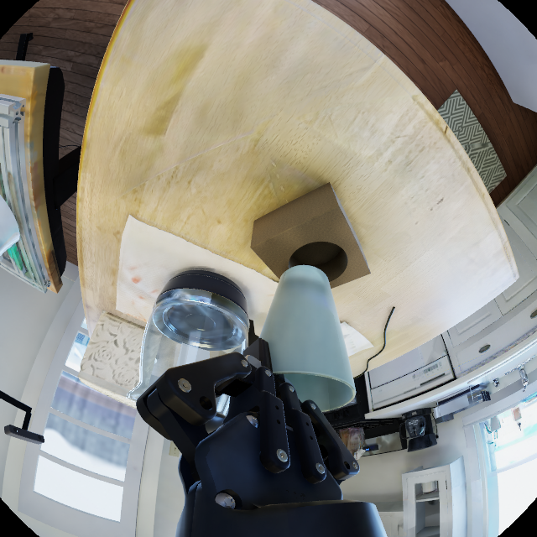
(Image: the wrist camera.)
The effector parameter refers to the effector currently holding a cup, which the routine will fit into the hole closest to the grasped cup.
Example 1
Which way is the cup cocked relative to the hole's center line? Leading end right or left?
Right
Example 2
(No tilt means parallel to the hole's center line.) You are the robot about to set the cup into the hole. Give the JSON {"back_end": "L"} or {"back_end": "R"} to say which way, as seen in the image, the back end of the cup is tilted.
{"back_end": "L"}
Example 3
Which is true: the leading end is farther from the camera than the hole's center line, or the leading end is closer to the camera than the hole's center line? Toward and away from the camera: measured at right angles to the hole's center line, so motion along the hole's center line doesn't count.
Farther
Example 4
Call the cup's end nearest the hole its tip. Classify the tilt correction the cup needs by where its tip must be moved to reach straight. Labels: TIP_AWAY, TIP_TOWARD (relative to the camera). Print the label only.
TIP_TOWARD
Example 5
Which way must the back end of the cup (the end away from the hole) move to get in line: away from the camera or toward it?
Away from the camera
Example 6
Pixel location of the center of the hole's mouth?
(318, 264)
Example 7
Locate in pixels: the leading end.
(304, 284)
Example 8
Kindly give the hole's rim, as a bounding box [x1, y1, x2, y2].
[288, 241, 347, 284]
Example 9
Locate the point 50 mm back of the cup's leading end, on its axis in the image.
(302, 320)
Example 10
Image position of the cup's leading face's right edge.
(328, 282)
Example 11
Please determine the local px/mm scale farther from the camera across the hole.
0.6
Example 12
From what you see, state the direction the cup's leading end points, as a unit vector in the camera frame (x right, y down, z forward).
[0.13, -0.63, 0.77]
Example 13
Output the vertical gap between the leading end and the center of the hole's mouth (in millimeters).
18.4 mm
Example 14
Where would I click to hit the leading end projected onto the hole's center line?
(320, 277)
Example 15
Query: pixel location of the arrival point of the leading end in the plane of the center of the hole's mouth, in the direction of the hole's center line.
(303, 271)
